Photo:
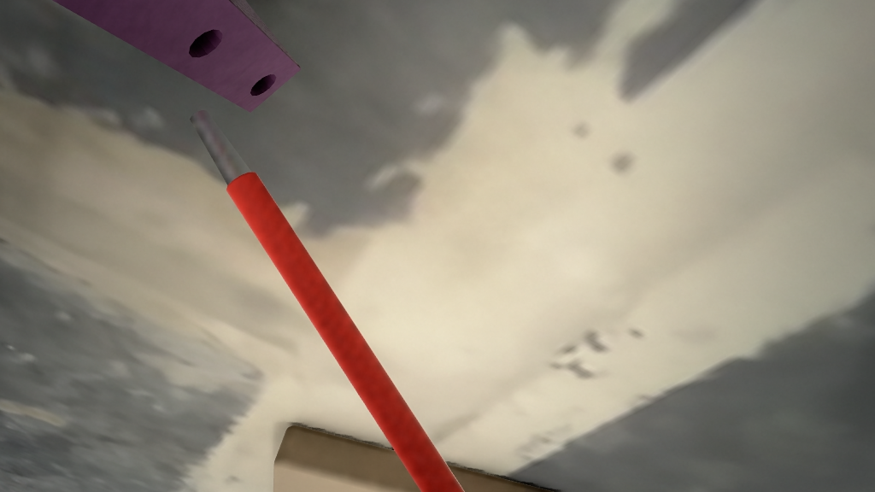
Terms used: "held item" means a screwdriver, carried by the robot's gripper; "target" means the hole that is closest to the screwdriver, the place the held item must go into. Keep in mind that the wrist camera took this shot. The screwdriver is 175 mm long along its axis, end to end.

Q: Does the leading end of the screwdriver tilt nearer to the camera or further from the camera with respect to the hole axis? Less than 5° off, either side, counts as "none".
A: none
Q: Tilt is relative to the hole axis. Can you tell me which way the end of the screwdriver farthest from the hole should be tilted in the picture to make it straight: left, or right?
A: Right
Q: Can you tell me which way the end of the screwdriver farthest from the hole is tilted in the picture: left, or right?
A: Left
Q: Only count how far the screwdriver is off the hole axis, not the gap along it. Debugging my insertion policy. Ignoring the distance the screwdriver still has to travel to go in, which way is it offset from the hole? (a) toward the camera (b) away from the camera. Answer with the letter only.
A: a
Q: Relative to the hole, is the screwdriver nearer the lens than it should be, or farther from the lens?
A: Nearer
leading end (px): (198, 115)
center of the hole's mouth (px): (206, 43)
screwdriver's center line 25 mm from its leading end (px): (274, 233)
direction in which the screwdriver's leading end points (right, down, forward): [-0.56, -0.83, 0.09]
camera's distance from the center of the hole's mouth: 13.5 cm
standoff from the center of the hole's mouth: 12.1 mm
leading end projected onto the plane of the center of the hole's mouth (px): (156, 63)
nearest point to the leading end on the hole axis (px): (246, 93)
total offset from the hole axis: 10.3 mm
